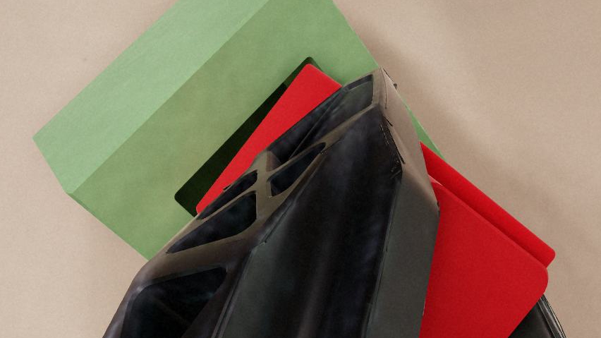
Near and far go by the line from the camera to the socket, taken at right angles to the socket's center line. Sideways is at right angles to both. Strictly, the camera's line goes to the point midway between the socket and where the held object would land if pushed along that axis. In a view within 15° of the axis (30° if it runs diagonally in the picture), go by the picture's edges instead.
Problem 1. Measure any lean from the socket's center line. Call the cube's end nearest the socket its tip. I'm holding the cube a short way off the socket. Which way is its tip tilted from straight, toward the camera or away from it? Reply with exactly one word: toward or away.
away
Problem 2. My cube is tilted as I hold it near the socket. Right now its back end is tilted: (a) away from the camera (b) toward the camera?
b
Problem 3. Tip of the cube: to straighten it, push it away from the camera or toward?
Toward
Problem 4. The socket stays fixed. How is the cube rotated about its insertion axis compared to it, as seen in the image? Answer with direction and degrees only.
counterclockwise 12 degrees
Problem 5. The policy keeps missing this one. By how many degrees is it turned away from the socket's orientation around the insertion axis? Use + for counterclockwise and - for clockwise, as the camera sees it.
12°
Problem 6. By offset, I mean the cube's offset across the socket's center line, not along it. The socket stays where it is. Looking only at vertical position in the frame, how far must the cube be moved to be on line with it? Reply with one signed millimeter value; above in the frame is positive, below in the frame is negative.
-2.0 mm
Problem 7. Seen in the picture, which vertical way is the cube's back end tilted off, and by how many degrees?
Down, 11°
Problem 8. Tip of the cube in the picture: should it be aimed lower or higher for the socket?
lower
